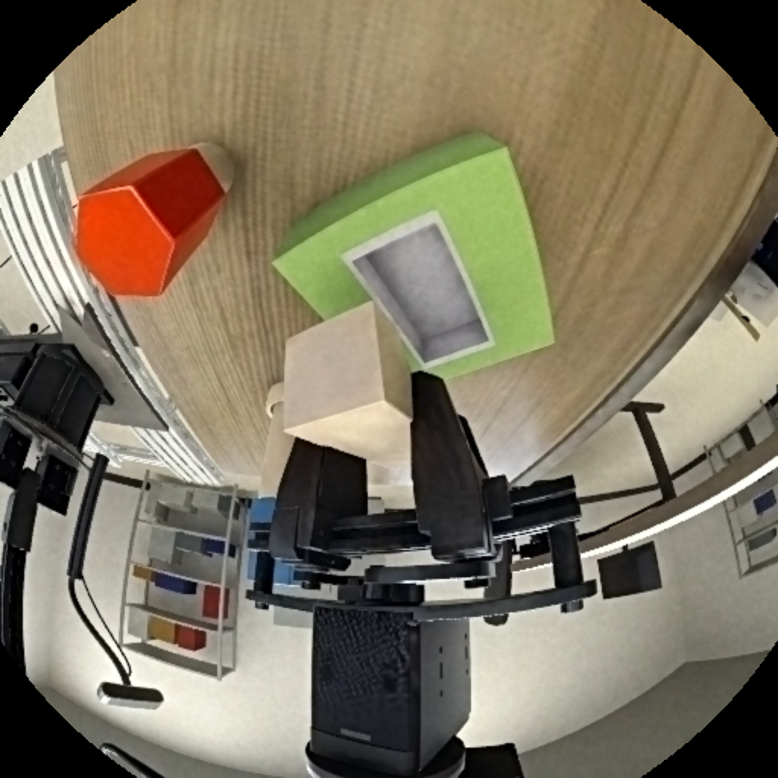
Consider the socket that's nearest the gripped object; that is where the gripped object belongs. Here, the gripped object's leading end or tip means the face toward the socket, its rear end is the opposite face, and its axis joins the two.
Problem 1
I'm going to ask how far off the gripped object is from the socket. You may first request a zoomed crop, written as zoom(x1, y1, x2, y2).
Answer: zoom(150, 80, 580, 510)
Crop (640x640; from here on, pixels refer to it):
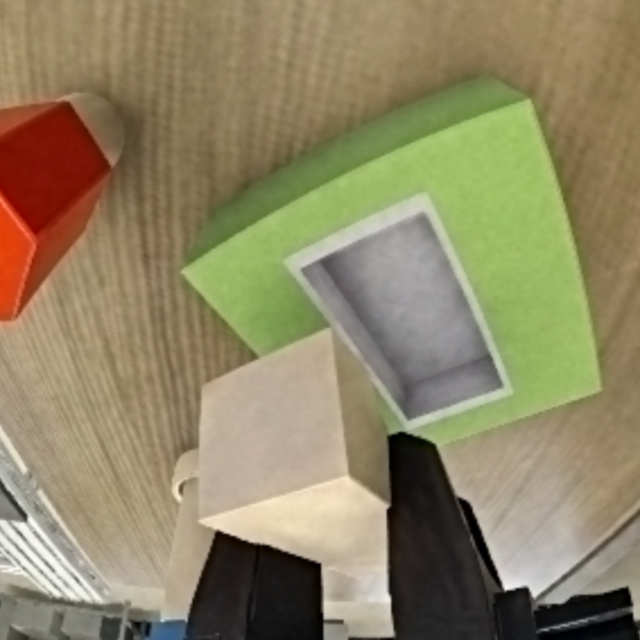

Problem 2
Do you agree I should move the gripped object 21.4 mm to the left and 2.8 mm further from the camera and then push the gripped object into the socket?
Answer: Not yet. That move goes the wrong way. Swing the gripped object's rear end 4 degrees to the left and 10 degrees nearer to the camera, pivoting on its leading end. Move the gripped object 21.4 mm to the right and 2.8 mm further from the camera. Then slide it straight in.

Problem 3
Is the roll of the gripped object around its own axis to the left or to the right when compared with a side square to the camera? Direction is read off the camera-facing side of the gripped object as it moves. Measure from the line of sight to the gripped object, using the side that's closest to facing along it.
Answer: left
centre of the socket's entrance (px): (415, 333)
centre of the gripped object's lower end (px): (340, 426)
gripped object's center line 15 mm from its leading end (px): (346, 484)
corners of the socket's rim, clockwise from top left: (299, 269), (424, 210), (504, 387), (408, 421)
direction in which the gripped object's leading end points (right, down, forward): [-0.11, -0.89, 0.44]
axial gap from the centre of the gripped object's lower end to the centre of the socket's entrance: 35.2 mm
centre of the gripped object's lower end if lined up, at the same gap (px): (431, 426)
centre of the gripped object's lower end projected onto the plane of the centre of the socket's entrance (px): (340, 332)
